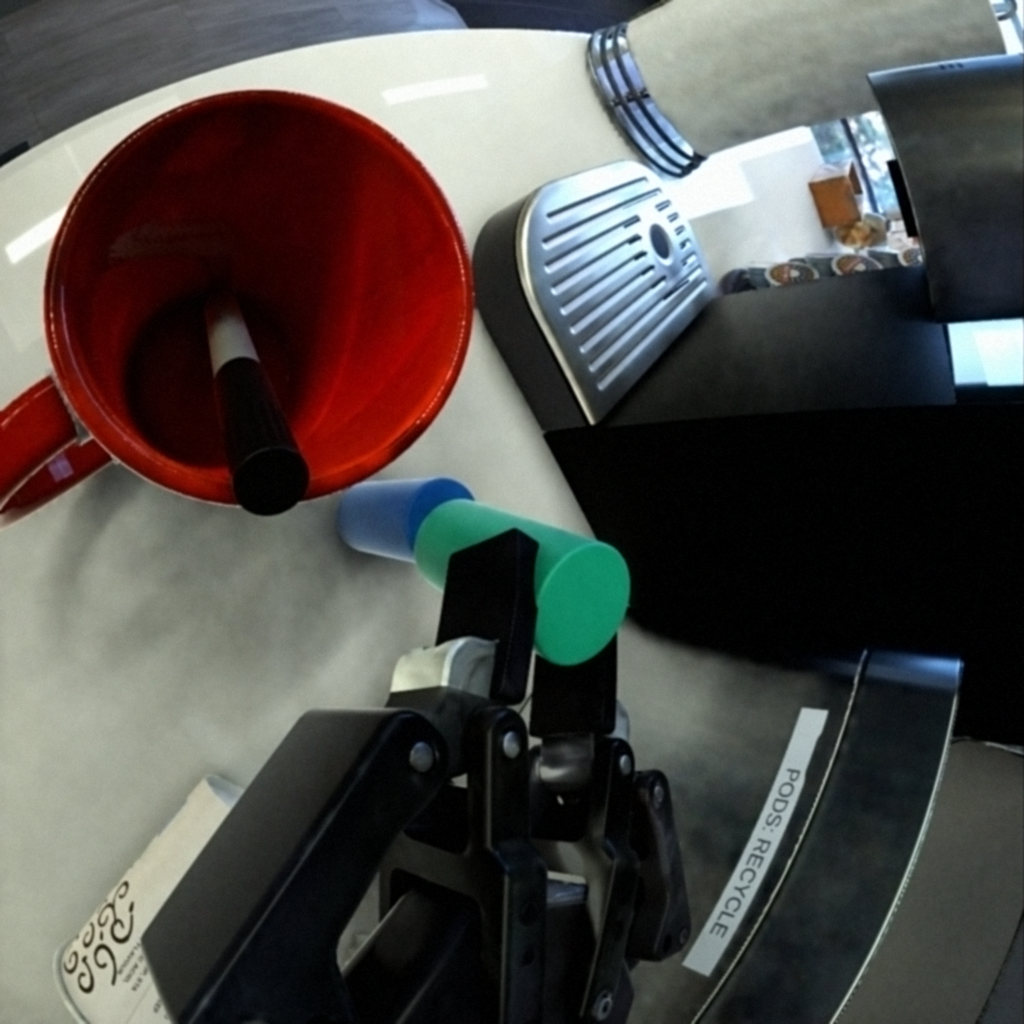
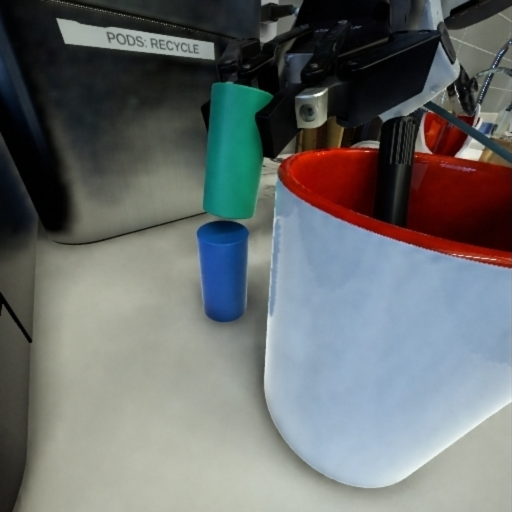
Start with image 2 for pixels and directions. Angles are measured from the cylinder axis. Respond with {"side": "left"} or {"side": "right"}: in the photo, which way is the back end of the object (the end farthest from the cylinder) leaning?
{"side": "right"}

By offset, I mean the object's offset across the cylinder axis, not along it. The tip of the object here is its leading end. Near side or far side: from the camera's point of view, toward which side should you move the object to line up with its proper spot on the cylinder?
Near side

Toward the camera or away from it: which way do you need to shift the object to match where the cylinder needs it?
Toward

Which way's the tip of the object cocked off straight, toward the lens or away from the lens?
Toward

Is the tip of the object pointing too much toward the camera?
Yes

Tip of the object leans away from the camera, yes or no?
No

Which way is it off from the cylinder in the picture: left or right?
Right

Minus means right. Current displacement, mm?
-3.4 mm

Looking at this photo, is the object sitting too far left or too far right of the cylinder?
It's sitting too far right.
